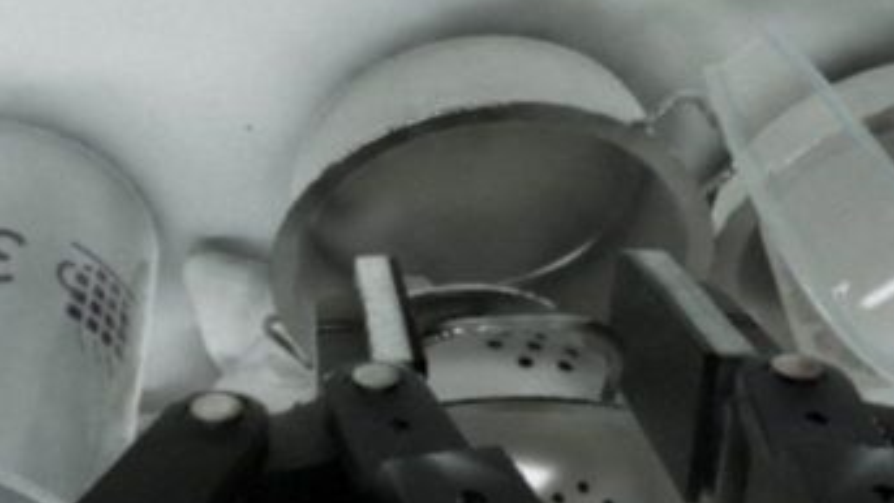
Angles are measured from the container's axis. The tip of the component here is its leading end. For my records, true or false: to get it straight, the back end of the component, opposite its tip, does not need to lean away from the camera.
True
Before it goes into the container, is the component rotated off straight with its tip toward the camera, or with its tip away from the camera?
It's rotated with its tip toward the camera.
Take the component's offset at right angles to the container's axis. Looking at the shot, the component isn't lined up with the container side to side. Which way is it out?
Left
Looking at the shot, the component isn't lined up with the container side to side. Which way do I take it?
Right
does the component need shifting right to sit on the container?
yes
